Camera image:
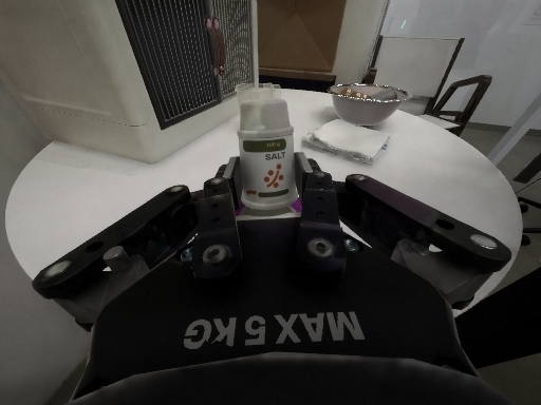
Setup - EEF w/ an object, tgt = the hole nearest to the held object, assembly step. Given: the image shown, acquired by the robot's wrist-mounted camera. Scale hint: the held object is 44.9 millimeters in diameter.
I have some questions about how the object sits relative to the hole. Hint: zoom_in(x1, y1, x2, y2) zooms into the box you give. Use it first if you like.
zoom_in(160, 50, 410, 300)
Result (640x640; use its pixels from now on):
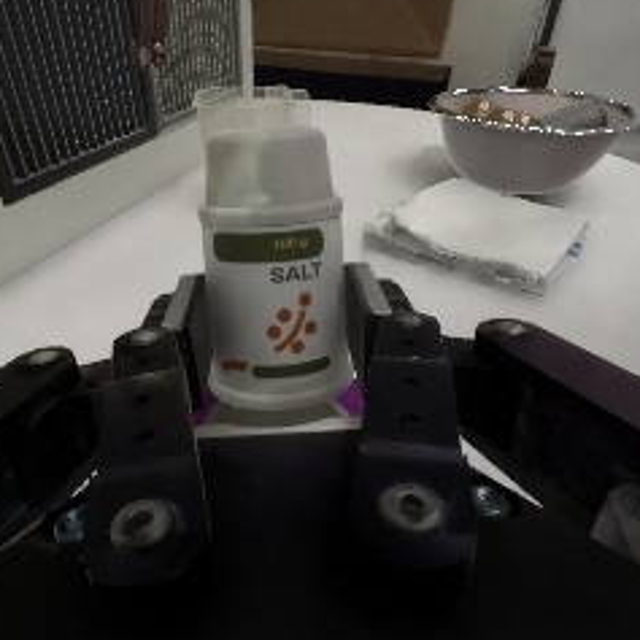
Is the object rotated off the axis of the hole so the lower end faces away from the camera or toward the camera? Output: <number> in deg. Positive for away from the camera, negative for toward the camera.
-15
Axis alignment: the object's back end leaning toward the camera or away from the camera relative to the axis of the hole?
Away
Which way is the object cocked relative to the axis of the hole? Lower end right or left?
Right
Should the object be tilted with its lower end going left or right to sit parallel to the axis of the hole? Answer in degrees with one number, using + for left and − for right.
5
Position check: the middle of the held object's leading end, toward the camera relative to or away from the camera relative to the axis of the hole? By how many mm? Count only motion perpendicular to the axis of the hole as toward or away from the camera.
Toward, 4 mm
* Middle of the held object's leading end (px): (281, 378)
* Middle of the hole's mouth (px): (278, 432)
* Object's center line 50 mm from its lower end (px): (270, 206)
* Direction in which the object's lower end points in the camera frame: [0.05, 0.89, 0.44]
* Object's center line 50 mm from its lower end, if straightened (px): (285, 219)
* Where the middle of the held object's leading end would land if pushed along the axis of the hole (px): (279, 441)
